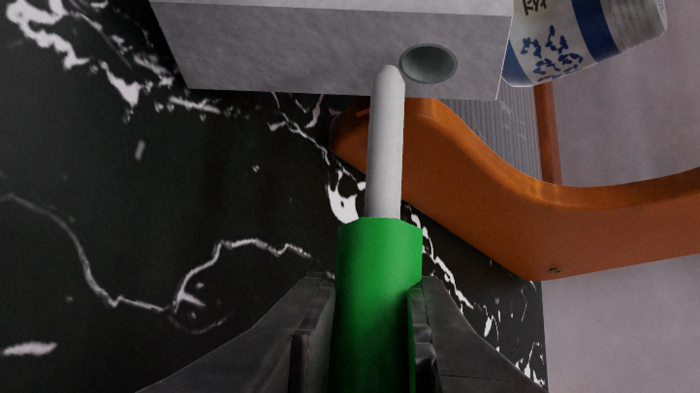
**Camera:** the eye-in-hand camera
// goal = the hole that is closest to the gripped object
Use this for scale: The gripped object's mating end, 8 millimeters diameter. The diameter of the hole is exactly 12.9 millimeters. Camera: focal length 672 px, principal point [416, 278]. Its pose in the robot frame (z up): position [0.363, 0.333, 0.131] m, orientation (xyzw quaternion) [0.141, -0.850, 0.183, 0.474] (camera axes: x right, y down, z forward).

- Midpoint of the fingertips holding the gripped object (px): [376, 266]
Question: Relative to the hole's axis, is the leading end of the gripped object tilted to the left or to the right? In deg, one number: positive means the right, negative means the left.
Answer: -0.7
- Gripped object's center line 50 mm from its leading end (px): [379, 266]
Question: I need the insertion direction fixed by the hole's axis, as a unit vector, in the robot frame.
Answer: [0.06, -1.00, 0.00]
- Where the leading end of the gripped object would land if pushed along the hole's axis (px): [390, 49]
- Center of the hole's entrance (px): [428, 64]
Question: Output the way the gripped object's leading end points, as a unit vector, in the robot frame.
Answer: [0.13, -0.99, 0.03]
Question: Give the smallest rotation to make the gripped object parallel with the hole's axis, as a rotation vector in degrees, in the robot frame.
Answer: [2, 0, -4]
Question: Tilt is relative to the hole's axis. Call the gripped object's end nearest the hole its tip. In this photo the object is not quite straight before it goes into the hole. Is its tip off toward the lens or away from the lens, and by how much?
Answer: Toward the lens, 4.6°
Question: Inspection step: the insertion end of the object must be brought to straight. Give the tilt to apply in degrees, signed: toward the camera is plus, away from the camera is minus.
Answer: -4.6°
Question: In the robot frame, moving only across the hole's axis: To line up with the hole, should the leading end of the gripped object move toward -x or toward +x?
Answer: -x
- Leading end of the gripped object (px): [388, 70]
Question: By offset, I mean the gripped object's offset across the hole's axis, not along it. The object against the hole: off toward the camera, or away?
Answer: toward the camera
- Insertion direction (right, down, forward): [0.04, -0.92, 0.40]
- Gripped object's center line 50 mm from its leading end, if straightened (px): [376, 258]
